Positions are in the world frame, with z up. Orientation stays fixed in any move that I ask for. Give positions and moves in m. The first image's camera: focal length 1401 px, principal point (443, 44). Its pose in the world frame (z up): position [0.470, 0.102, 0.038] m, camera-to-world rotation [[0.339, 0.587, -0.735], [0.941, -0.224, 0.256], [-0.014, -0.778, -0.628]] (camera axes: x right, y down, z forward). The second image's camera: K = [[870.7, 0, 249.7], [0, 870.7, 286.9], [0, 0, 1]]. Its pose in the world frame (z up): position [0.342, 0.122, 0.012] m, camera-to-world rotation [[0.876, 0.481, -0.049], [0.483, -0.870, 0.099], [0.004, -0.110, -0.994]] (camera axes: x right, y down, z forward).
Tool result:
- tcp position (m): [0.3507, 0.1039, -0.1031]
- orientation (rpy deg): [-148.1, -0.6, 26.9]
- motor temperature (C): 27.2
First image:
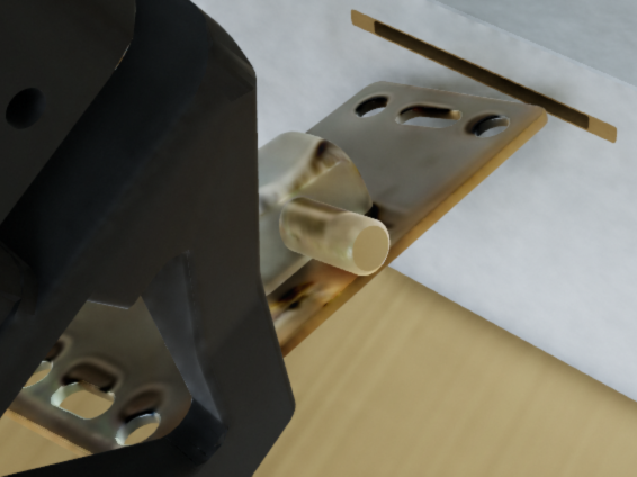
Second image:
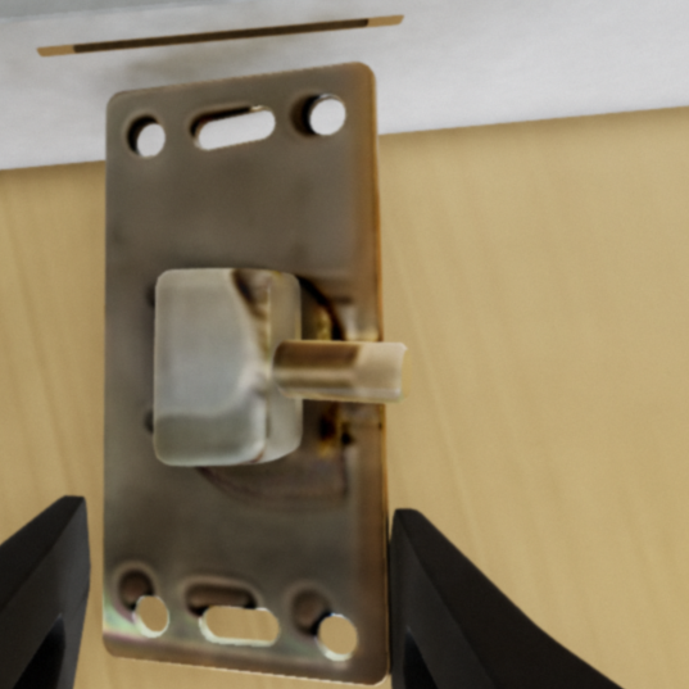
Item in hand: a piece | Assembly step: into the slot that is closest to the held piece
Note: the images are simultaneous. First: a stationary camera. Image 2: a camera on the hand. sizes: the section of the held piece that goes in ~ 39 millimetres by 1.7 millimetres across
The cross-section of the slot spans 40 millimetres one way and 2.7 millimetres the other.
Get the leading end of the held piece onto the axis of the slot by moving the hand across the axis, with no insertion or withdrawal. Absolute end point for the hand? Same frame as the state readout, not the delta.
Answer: [0.3500, 0.1034, -0.1031]
